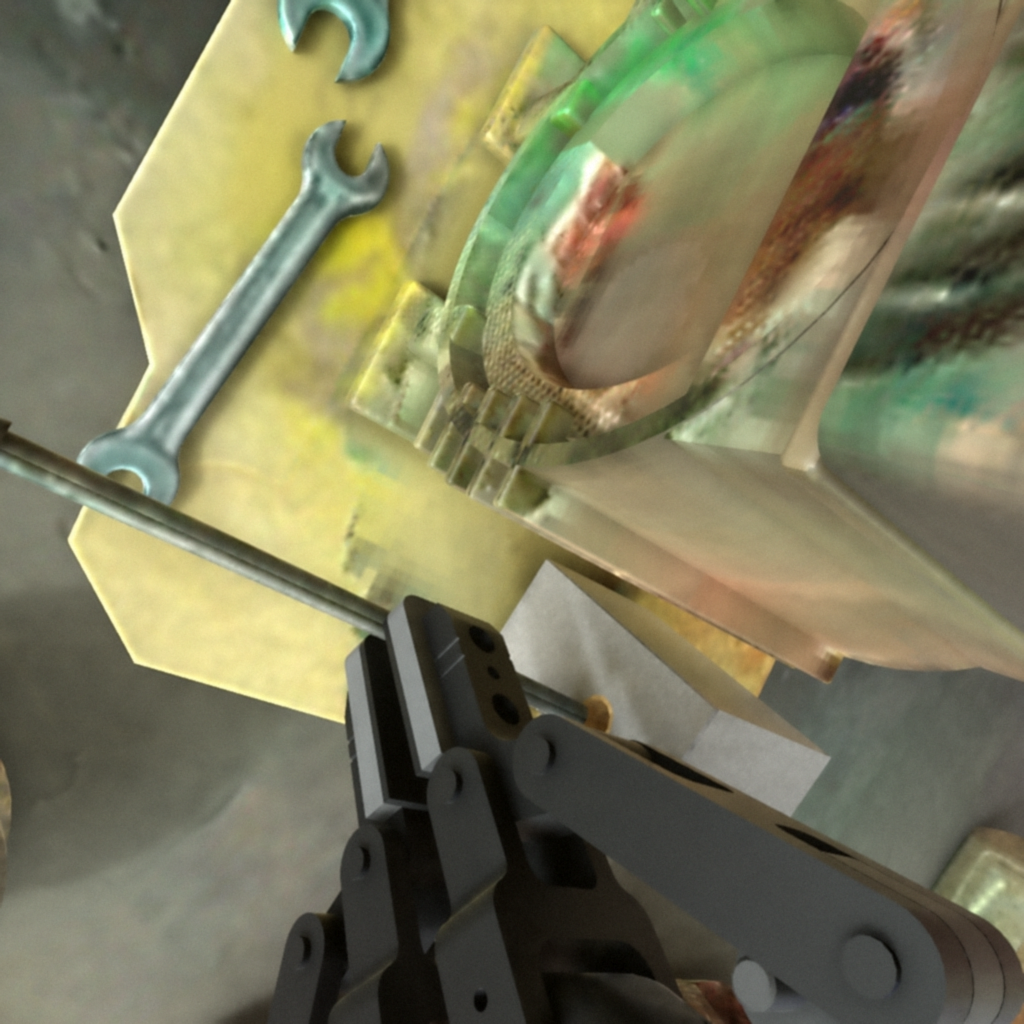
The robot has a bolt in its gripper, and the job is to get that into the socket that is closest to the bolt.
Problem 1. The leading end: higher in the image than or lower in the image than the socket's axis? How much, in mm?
higher, 0.2 mm
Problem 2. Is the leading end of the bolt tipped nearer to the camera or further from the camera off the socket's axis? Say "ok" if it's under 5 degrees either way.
ok
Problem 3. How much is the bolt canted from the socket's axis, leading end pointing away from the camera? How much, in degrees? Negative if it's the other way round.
0
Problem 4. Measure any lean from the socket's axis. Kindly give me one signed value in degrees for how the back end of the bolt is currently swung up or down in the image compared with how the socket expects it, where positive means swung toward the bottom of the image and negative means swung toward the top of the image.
-4°
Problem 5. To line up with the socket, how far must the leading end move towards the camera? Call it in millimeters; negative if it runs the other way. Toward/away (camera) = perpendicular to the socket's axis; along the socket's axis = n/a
4.8
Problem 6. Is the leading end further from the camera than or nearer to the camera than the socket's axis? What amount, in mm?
further, 4.8 mm
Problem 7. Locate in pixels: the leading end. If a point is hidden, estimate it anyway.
[579, 715]
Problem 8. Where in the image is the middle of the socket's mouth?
[593, 720]
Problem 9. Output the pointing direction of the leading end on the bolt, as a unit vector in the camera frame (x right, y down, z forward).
[0.72, 0.45, 0.53]
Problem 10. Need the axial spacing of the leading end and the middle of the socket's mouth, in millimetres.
0.2 mm
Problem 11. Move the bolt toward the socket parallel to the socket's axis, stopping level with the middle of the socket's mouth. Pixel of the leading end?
[580, 715]
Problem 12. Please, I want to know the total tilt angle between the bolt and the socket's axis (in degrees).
4 degrees
